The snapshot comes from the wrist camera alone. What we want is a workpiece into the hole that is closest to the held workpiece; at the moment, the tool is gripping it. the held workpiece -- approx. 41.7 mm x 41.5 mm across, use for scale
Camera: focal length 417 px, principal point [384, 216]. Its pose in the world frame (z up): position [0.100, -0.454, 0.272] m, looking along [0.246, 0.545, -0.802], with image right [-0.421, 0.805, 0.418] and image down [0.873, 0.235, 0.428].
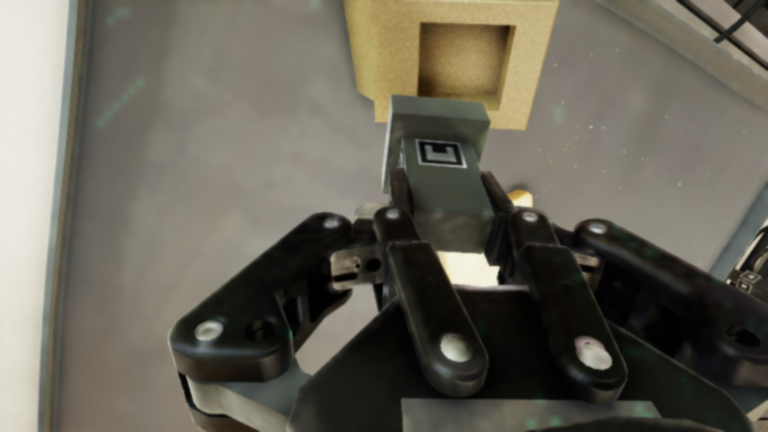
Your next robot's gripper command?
Tilt the workpiece's rear end 8 degrees to the left and 5 degrees away from the viewer, pivoting on its leading end. Roll it 6 degrees anticlockwise, as seen from its rear end. Shift the workpiece 14.7 mm to the right and 17.4 mm toward the viewer. Then push it straight in.
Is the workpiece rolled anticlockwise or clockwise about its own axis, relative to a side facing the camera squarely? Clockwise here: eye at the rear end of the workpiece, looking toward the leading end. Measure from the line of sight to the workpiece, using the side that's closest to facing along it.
clockwise
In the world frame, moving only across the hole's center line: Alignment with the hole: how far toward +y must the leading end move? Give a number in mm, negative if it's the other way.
0.1
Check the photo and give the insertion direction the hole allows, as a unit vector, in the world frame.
[-0.49, 0.31, -0.81]
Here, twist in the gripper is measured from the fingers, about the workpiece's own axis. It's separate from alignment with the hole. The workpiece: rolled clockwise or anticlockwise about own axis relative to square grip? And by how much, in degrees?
3 degrees clockwise
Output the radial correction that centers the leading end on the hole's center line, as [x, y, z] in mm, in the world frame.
[-19.5, 0.1, 11.8]
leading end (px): [429, 138]
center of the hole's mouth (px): [461, 69]
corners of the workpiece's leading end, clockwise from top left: [390, 93], [482, 101], [462, 178], [381, 172]
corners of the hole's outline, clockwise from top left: [419, 21], [516, 25], [499, 111], [415, 107]
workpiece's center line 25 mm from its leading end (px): [435, 167]
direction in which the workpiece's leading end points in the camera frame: [-0.02, -0.64, 0.77]
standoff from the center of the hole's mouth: 35.5 mm
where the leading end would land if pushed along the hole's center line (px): [432, 101]
